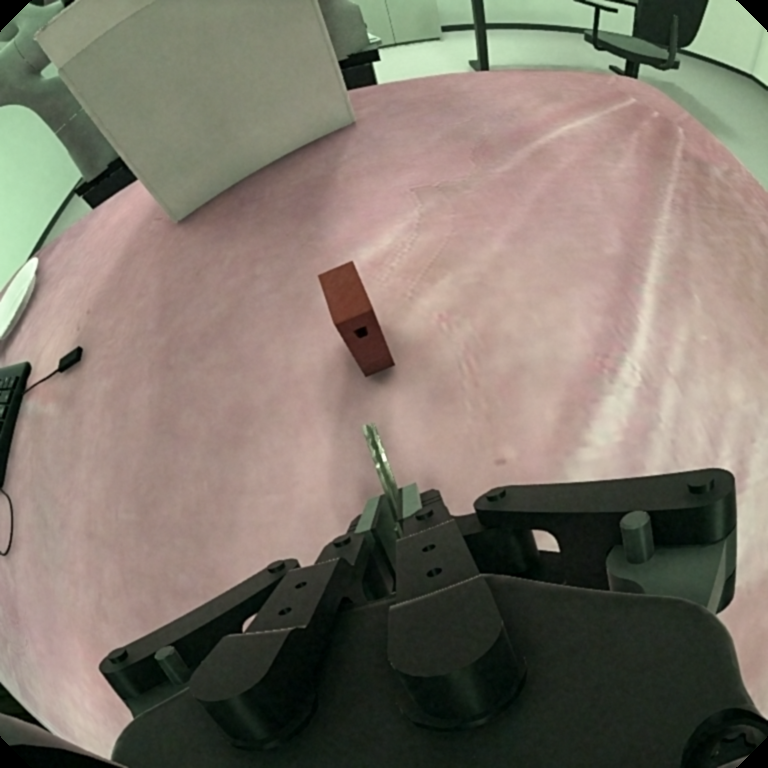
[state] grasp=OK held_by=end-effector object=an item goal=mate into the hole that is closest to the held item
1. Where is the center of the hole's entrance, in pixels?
x=361, y=332

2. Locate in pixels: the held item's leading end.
x=368, y=424

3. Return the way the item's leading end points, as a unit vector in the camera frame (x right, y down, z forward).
[-0.33, -0.87, 0.35]

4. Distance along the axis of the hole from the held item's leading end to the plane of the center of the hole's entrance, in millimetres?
36 mm

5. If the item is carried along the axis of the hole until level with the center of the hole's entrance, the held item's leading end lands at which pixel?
x=343, y=351

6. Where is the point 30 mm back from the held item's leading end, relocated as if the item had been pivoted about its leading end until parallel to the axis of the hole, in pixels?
x=394, y=496

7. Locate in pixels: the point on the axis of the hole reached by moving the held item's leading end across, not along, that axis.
x=390, y=407

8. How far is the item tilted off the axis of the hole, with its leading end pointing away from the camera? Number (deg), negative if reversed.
-5

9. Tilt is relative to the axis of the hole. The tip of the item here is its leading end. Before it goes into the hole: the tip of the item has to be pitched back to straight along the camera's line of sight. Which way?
Away from the lens

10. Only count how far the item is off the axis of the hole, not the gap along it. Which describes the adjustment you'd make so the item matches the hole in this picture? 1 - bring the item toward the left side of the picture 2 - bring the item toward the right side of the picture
2

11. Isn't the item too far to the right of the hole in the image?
No

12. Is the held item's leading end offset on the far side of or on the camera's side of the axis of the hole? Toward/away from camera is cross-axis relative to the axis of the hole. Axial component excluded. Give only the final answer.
Far side
